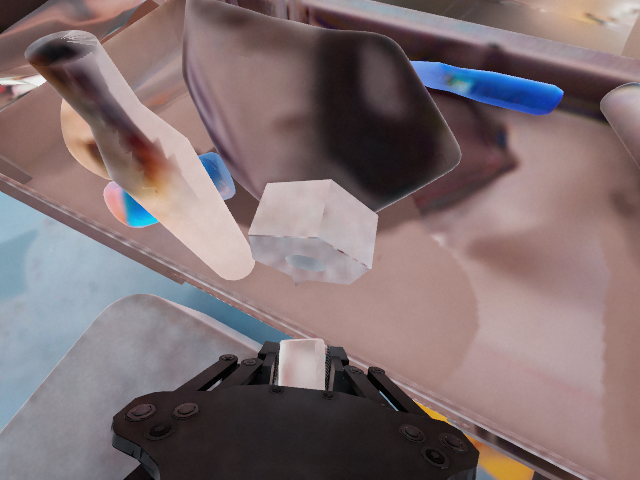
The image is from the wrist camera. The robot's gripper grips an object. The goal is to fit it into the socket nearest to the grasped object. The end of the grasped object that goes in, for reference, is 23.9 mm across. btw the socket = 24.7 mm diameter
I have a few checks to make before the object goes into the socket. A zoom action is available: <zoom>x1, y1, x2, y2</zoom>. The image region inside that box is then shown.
<zoom>240, 220, 440, 420</zoom>
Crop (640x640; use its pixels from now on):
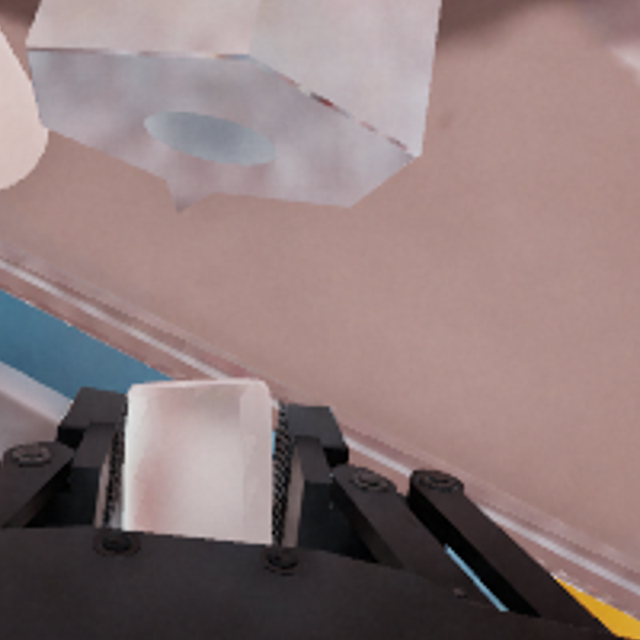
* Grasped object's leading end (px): (197,383)
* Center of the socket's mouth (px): (210,140)
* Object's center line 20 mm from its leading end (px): (198,517)
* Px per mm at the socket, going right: 5.5
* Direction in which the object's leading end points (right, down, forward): [-0.03, -0.94, 0.33]
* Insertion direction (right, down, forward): [0.21, -0.88, 0.42]
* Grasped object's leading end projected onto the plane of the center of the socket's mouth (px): (248,159)
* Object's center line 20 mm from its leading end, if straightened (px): (167,516)
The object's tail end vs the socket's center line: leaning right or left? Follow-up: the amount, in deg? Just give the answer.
Right, 14.3 deg
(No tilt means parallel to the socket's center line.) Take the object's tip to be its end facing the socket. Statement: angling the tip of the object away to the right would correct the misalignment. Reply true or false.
true
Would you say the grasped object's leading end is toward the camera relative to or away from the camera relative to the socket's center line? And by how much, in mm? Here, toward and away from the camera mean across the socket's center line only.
Away, 5.8 mm
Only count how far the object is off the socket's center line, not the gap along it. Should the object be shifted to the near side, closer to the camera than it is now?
Yes
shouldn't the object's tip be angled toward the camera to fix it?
no
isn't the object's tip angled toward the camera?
yes
